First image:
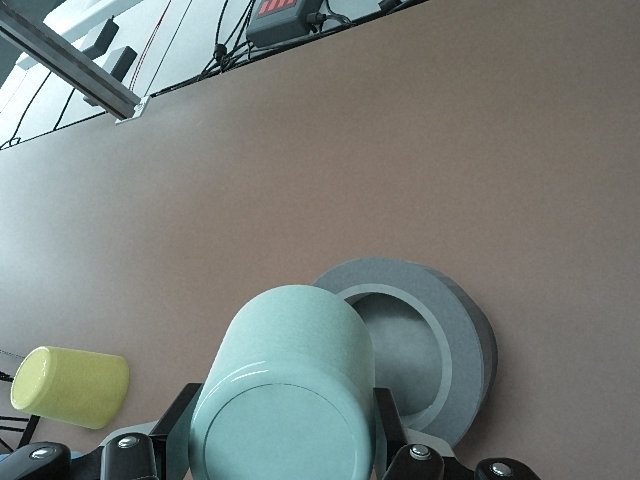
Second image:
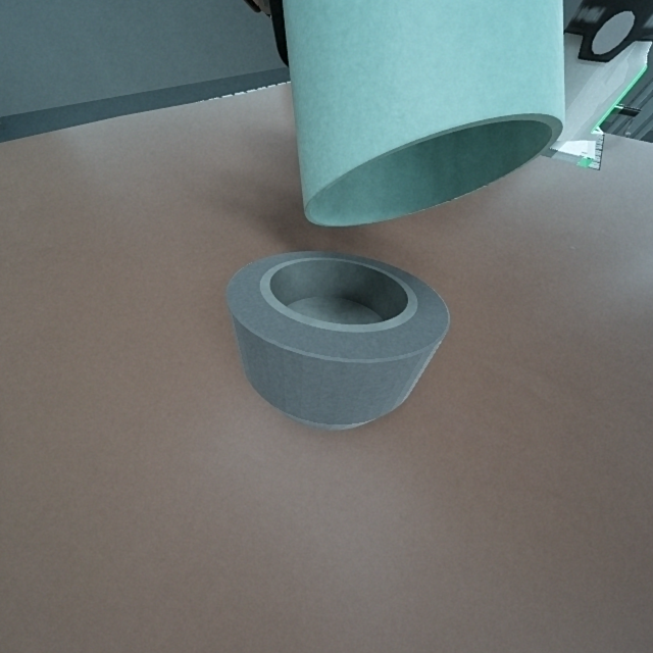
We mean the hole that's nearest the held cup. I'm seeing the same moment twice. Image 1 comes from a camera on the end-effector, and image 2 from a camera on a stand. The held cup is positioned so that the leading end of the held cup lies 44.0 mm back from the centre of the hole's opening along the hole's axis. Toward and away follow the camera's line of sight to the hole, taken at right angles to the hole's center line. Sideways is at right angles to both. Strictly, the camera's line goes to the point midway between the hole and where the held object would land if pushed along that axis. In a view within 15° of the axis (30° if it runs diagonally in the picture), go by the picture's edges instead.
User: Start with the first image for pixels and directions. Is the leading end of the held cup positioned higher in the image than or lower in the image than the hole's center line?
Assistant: Higher
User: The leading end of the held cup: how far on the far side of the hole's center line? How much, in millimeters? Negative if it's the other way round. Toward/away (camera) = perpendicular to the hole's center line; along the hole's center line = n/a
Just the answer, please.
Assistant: 18.9
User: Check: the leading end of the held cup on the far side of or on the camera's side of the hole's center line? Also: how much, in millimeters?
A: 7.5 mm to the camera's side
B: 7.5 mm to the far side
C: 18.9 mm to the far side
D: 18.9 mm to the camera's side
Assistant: C
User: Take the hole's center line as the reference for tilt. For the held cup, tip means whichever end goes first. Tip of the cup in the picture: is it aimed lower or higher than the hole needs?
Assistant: higher
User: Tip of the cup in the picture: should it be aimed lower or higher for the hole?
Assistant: lower
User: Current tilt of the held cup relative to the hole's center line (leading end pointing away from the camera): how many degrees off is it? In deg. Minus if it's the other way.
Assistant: 20
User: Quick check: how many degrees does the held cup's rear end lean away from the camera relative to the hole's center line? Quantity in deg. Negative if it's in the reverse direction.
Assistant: -20
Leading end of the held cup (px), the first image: (297, 359)
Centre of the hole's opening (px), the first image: (373, 360)
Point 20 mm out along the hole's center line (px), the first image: (360, 366)
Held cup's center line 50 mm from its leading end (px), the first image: (288, 409)
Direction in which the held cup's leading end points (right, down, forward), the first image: [0.02, -0.09, 1.00]
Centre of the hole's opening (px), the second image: (339, 283)
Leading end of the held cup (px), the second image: (405, 195)
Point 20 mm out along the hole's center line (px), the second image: (345, 246)
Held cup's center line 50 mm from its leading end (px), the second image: (391, 7)
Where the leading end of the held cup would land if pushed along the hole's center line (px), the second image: (375, 301)
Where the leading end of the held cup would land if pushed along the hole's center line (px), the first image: (335, 347)
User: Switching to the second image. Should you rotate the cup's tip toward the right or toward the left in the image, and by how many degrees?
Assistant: Toward the left, 20°
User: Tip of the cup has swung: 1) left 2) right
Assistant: 2
